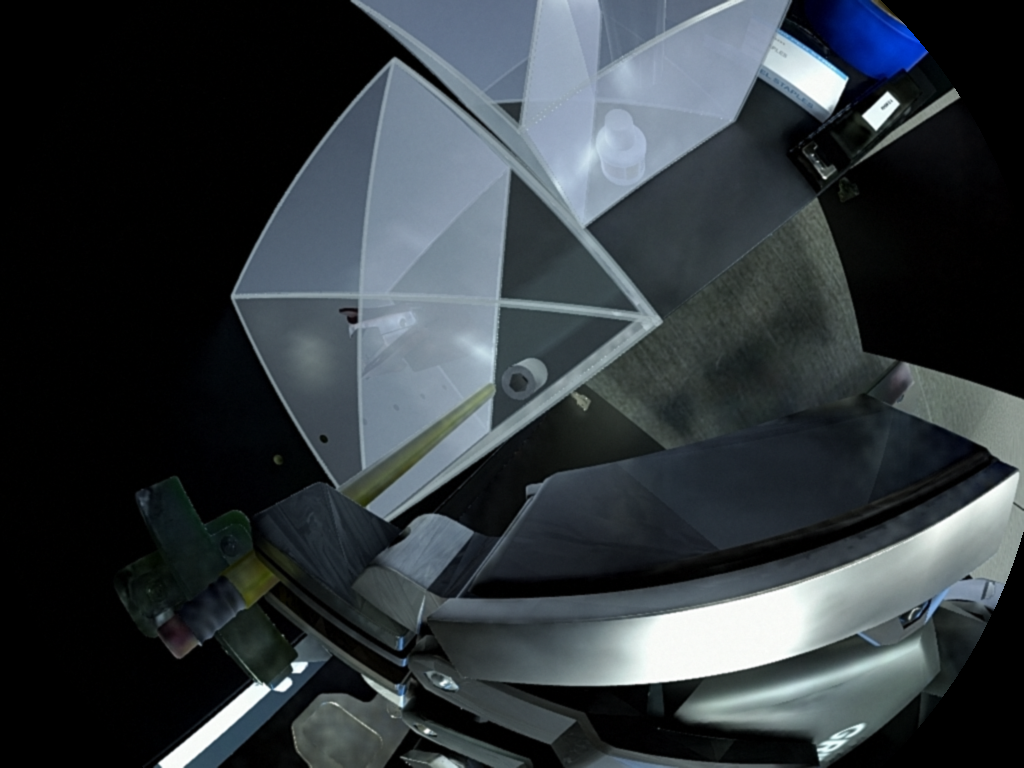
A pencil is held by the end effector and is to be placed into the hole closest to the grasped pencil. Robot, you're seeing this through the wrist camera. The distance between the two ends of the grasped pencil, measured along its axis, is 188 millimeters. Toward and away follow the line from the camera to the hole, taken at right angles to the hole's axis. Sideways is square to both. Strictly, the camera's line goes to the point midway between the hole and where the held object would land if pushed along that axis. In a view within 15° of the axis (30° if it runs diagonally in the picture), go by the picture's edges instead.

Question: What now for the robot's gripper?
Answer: Tilt the pencil's rear end 3° toward the top of the picture and 3° further from the camera, pivoting on its leading end. Shift the pencil 5.9 mm toward the bottom of the picture. Then guide it straight in.
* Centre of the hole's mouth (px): (518, 382)
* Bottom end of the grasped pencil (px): (495, 384)
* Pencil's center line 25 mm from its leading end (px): (480, 395)
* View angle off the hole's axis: 21°
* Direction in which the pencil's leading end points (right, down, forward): [0.25, -0.22, 0.94]
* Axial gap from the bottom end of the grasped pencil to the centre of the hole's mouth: 33.0 mm
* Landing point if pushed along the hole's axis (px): (513, 374)
